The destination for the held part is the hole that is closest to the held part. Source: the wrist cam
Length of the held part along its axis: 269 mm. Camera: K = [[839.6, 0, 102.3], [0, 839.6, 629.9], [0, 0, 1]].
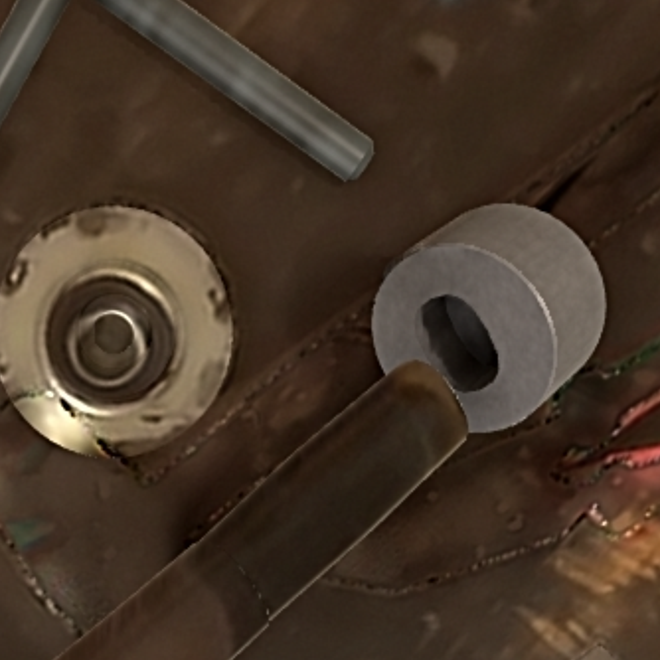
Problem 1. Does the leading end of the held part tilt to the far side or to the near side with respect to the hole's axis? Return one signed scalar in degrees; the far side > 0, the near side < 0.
-5
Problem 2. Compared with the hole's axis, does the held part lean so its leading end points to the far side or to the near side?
Near side
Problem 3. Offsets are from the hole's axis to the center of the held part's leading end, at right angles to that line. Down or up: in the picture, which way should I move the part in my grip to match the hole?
up
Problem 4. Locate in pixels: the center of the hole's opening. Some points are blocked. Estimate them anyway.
(455, 345)
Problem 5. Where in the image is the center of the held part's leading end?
(438, 396)
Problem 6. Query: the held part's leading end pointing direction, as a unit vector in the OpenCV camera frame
[0.74, -0.63, 0.26]
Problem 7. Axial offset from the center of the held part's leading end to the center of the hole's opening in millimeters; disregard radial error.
11.5 mm
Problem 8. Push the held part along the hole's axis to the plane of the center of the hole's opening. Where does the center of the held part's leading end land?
(469, 370)
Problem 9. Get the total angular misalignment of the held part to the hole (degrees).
5
